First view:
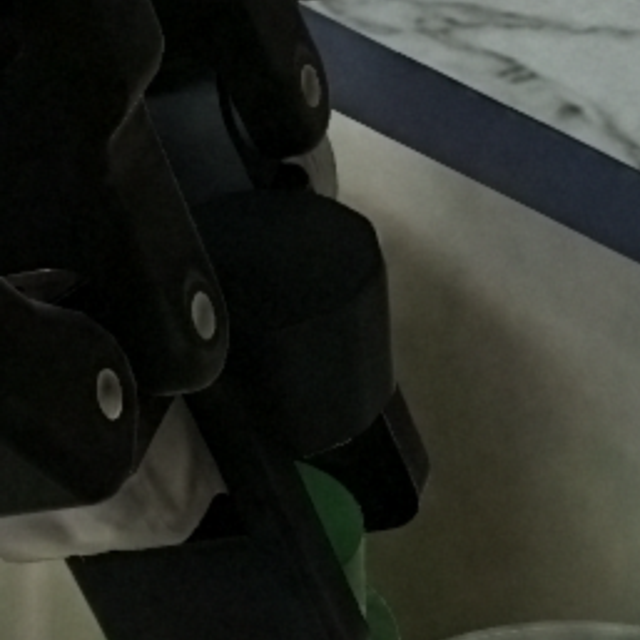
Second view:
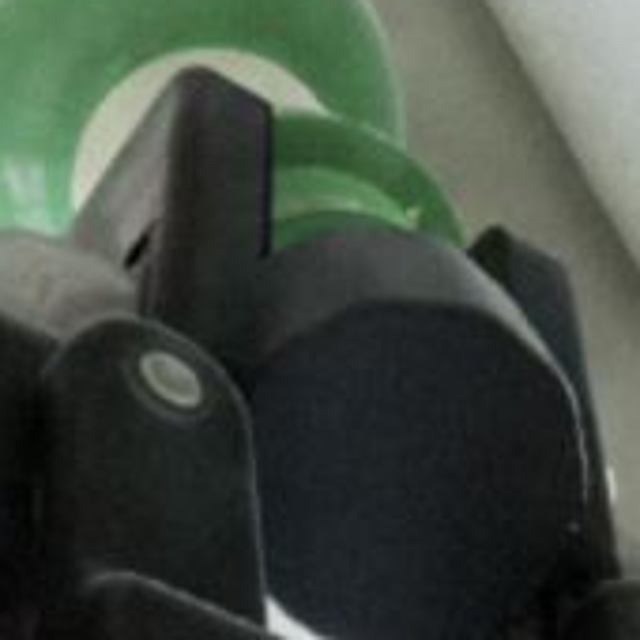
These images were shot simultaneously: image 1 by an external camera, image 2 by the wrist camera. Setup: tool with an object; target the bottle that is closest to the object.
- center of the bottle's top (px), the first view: [254, 522]
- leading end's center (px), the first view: [269, 390]
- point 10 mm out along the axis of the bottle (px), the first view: [255, 438]
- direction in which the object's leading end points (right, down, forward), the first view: [-0.01, 0.78, 0.62]
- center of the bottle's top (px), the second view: [331, 351]
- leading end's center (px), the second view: [361, 389]
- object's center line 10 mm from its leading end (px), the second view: [387, 450]
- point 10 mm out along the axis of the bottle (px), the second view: [361, 391]
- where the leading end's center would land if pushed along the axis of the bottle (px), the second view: [318, 330]
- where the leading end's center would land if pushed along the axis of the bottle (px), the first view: [267, 513]
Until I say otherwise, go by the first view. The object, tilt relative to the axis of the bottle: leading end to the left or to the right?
right
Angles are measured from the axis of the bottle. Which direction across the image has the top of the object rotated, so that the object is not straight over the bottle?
Left
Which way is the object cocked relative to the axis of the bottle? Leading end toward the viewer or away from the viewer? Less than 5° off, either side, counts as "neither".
neither
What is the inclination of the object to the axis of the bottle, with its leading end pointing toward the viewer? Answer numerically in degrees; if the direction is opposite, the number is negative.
1
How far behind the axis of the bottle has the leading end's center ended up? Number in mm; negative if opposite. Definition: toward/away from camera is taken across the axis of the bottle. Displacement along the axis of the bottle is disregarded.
1
